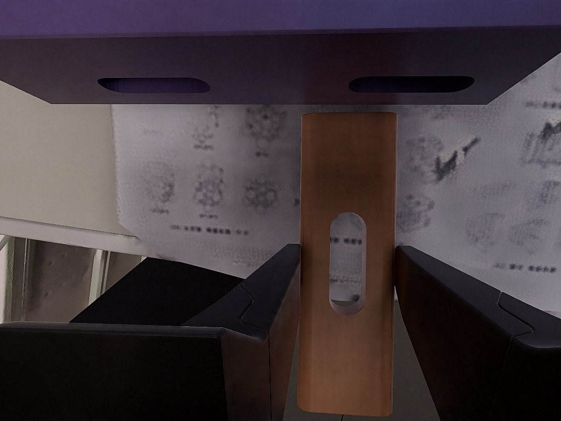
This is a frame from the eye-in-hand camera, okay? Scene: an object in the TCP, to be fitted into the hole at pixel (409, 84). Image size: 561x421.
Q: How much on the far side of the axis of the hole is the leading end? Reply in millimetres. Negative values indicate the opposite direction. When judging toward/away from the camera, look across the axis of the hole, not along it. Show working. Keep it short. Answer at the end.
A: Leading end at (348, 116), hole at (409, 84)
Gap along the axis ≈ 1.5 mm
Pushed straight in, it lands at (348, 111)
Its miss has a component of 23.2 px away from the camera
Scale that way ≈ 1.27 px/mm
Offset = 23.2 / 1.27 = 18.3 mm
Answer: 18.3
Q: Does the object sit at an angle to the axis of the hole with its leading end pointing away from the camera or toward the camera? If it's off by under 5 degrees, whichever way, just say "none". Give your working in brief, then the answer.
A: Leading end at (348, 116)
50 mm back along its center line: (345, 279)
If it were straight, that would be at (344, 280)
The difference has a component of 1.4 px away from the camera
At about 0.53 px/mm, that's 1.4 / 0.53 = 2.6 mm
Its tail end leans asin(2.6 / 50) = 3° that way, so its leading end points toward the camera
Answer: none
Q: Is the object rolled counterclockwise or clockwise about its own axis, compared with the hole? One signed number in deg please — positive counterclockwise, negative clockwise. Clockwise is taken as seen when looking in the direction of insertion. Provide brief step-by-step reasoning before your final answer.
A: Across its leading end, its midline runs from (301, 116) to (396, 116)
Matched to the hole, that would run from (301, 116) to (396, 116)
So it's rolled about 0°
Answer: 0
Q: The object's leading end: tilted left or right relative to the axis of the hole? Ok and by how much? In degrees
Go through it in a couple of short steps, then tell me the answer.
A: Leading end at (348, 116)
50 mm back along its center line: (345, 279)
If it were straight, that would be at (344, 280)
The difference has a component of 1.0 px right
At about 3.34 px/mm, that's 1.0 / 3.34 = 0.3 mm
Its tail end leans asin(0.3 / 50) = 0° that way
Answer: 0 degrees
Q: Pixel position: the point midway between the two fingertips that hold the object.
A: (340, 261)
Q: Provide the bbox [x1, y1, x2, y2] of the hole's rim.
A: [348, 75, 474, 92]
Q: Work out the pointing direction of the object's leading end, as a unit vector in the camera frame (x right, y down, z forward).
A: [0.01, -1.00, -0.01]
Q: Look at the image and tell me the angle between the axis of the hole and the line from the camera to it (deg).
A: 69 degrees
